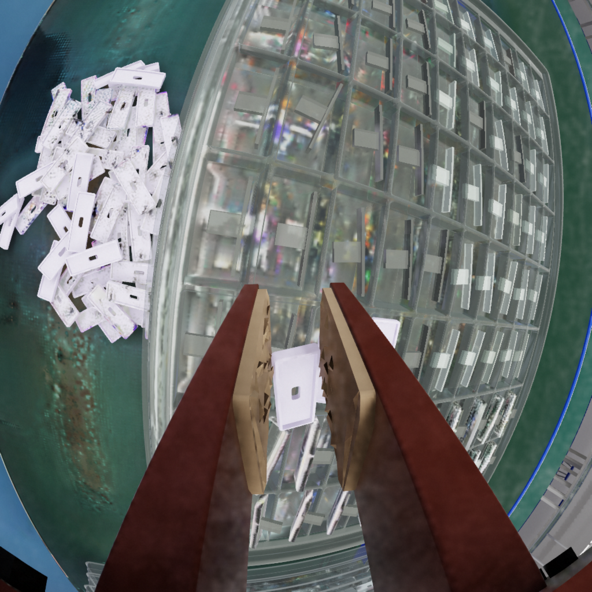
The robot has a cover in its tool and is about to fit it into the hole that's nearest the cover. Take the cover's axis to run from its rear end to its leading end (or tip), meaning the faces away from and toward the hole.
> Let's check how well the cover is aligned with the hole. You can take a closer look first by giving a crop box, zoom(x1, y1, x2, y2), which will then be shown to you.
zoom(160, 210, 420, 470)
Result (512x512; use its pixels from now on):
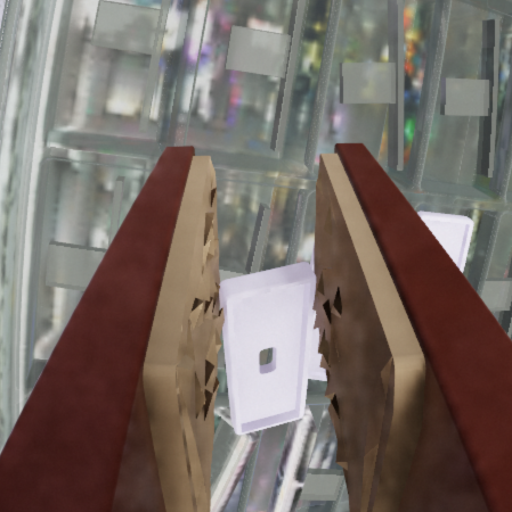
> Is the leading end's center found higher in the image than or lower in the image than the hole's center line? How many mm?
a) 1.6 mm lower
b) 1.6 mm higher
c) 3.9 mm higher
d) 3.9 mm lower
a
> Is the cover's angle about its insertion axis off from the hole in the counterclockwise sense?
Yes.
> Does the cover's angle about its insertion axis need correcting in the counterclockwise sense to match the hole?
No.
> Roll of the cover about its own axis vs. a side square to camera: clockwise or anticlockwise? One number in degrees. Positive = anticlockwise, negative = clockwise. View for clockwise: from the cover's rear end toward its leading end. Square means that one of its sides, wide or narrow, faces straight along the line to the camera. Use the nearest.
-12
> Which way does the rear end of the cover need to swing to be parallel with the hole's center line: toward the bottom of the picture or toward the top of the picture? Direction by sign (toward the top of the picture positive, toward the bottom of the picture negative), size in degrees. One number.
25
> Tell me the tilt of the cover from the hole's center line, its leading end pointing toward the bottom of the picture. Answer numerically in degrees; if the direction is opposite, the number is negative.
-25
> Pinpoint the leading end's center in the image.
[264, 352]
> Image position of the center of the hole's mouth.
[223, 296]
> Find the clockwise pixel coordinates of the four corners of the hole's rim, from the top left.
[180, 174], [300, 188], [261, 397], [151, 396]
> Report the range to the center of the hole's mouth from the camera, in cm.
10.1 cm
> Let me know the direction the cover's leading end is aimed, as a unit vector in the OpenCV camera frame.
[-0.31, -0.56, 0.77]
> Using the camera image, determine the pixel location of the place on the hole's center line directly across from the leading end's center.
[256, 344]
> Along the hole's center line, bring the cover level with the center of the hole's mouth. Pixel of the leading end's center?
[231, 304]
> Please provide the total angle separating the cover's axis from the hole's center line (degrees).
25°
